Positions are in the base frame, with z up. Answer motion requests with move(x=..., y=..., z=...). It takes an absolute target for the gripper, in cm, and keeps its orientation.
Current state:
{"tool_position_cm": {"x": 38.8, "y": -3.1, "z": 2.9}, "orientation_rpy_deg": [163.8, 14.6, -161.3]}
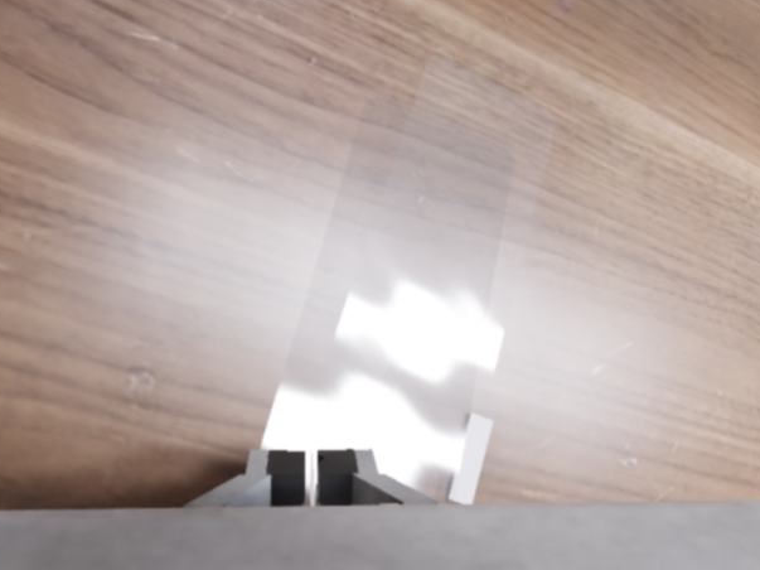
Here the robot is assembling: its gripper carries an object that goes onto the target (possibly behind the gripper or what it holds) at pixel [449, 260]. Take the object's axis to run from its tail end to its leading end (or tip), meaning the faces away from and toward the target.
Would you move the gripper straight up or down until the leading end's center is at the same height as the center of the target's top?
move(x=38.8, y=-3.1, z=1.6)
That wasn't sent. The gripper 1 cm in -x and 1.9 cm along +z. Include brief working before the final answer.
Now at {"x": 38.8, "y": -3.1, "z": 2.9}
Move by {"x": -1.0, "y": 0.0, "z": 1.9}
x: 38.8 - 1.0 = 37.8
y: -3.1 + 0.0 = -3.1
z: 2.9 + 1.9 = 4.8
Answer: move(x=37.8, y=-3.1, z=4.8)
